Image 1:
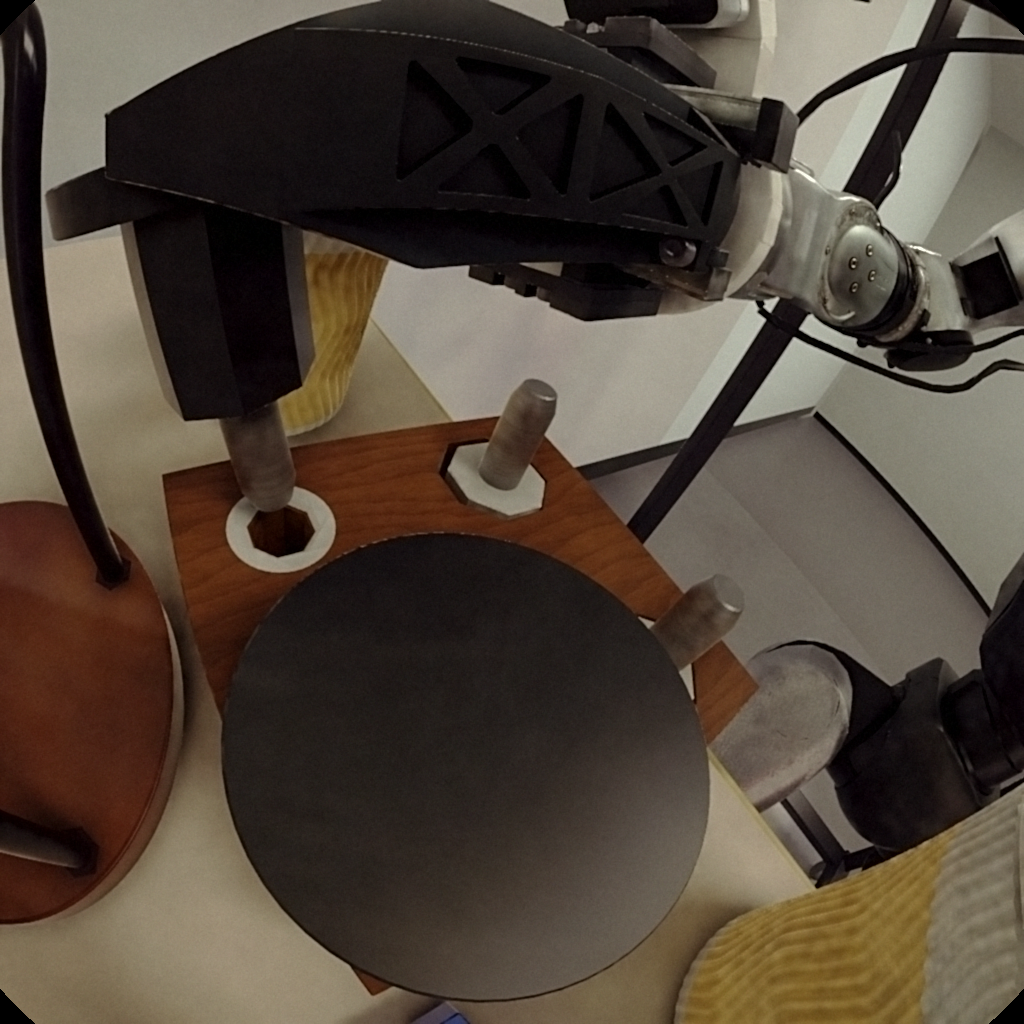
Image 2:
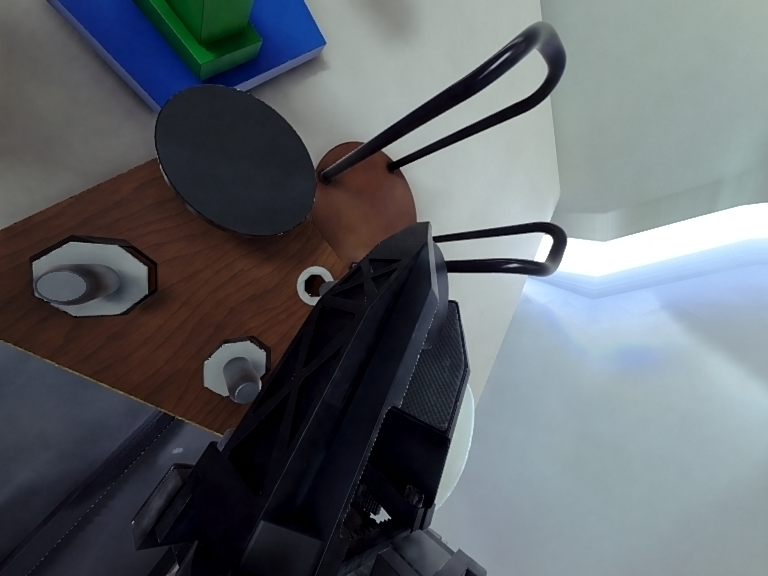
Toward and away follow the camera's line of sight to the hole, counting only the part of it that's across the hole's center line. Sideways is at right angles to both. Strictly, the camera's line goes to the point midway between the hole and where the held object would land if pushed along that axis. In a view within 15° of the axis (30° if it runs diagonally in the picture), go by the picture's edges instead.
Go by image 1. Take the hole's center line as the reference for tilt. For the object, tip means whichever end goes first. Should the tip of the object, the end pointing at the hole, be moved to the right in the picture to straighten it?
No

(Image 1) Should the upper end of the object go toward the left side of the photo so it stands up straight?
No

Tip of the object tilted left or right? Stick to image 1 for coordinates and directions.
Right

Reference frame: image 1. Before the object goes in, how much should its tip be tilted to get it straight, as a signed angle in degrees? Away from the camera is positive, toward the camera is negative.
+5°

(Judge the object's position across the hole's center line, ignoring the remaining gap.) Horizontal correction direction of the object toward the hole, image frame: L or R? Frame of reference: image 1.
R

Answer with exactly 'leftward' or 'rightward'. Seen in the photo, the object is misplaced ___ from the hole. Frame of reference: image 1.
leftward

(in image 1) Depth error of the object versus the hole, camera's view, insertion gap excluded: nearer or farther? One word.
farther

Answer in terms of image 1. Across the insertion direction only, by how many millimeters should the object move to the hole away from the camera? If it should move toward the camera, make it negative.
-3.1 mm

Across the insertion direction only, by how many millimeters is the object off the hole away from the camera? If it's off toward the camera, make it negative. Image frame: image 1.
+3.1 mm
